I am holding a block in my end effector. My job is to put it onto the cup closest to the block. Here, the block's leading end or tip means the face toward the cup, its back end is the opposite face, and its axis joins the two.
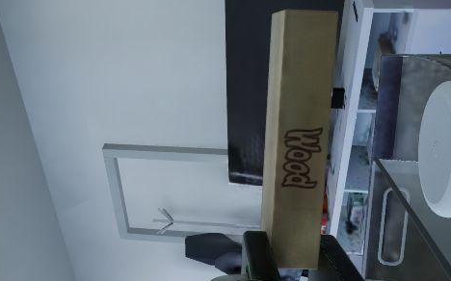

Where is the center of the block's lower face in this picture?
(318, 138)
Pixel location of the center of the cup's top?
(434, 148)
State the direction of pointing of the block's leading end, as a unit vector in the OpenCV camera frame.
[1.00, 0.03, 0.03]
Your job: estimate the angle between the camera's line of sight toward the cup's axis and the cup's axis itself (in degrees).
74
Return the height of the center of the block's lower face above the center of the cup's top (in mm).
38.9
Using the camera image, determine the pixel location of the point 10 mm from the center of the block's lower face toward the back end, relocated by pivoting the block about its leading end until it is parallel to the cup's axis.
(284, 137)
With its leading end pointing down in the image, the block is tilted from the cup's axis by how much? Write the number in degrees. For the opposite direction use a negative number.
-1
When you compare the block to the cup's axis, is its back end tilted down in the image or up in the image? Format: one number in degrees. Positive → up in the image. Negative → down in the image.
-1
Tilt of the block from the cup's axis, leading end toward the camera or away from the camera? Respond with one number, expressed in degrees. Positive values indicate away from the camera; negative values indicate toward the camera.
9
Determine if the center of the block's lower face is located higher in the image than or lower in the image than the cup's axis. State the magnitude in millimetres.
1.4 mm higher
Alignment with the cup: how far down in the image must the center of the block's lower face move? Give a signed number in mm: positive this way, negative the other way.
1.4
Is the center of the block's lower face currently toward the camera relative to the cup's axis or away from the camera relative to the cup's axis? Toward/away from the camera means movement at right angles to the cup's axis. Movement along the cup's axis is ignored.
Toward
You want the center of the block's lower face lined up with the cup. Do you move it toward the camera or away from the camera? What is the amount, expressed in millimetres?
17.5 mm away
